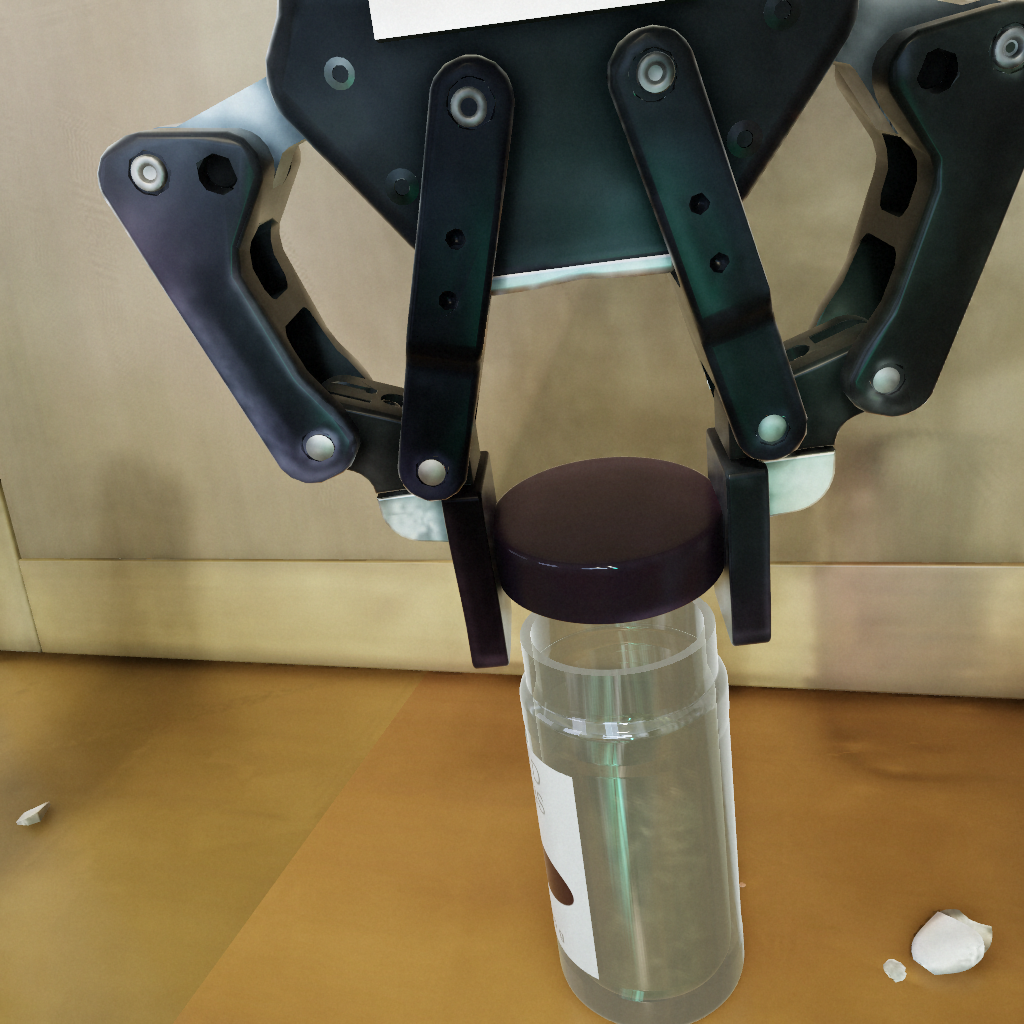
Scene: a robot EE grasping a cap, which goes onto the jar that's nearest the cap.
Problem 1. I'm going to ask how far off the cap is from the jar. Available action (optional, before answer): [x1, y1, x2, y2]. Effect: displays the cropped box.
[410, 400, 780, 770]
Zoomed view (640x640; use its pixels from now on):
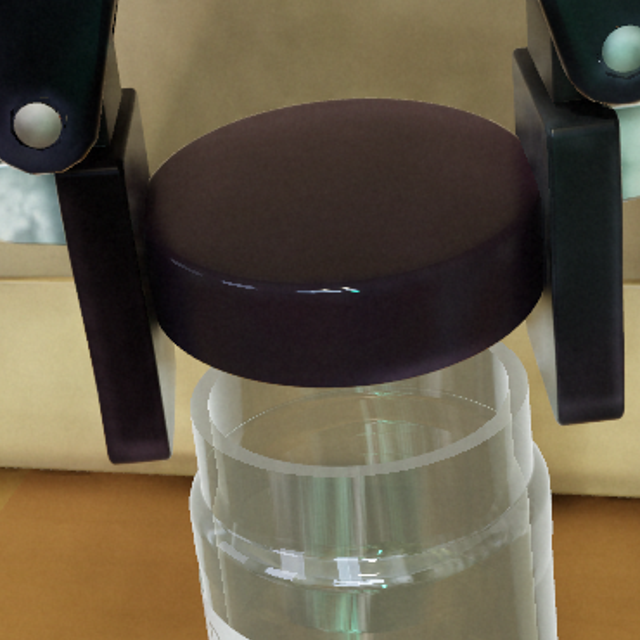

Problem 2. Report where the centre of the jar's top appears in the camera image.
(356, 388)

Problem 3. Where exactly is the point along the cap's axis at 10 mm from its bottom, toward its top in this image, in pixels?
(338, 197)

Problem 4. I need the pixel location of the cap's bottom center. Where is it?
(345, 275)

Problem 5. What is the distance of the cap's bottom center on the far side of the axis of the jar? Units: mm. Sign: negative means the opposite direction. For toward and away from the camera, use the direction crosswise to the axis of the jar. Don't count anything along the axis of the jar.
1.8

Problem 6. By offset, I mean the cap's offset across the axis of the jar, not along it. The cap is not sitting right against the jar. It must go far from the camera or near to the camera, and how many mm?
Near to the camera, by 1.8 mm.

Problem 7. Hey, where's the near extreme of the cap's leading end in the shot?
(357, 388)

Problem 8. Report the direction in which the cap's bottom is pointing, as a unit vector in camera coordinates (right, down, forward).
[0.13, 0.88, 0.46]

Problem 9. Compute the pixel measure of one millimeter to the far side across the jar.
4.1

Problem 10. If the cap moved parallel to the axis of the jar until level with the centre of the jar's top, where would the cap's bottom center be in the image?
(356, 380)

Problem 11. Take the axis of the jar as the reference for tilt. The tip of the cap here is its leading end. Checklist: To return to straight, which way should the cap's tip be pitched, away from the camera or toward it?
The tip should be pitched 7° toward the camera.
